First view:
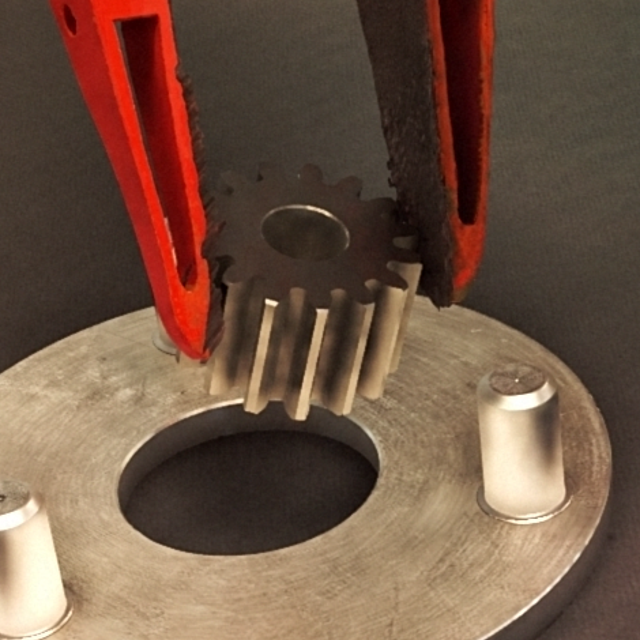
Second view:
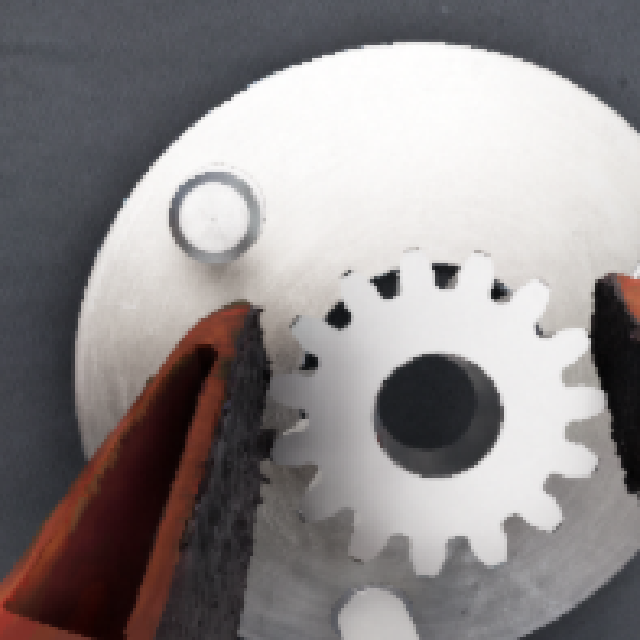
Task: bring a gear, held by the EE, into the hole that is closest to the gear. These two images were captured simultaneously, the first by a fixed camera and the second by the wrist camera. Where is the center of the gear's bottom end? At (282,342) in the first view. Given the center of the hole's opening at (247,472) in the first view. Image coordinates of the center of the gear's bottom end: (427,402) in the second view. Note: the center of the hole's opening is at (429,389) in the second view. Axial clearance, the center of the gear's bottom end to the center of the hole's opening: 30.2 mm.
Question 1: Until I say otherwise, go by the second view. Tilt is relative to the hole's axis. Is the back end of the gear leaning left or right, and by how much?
Left, 10.7°
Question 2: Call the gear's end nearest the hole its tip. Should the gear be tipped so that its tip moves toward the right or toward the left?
Its tip should move toward the left.
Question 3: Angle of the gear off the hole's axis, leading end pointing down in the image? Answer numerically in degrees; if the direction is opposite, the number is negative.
13.5
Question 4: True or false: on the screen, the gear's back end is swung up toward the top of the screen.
True
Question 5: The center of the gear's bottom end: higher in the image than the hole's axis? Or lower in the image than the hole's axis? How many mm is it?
higher, 7.1 mm
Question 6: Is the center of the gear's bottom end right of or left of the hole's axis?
left
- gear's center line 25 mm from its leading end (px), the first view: (304,234)
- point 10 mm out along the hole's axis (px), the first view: (241,429)
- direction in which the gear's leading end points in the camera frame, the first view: [-0.15, 0.73, 0.66]
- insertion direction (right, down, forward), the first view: [0.12, 0.82, 0.56]
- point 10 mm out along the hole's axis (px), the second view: (442,404)
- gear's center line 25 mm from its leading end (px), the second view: (438,415)
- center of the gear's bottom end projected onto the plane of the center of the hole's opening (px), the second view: (388,358)
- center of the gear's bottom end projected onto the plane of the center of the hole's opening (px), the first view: (301,476)
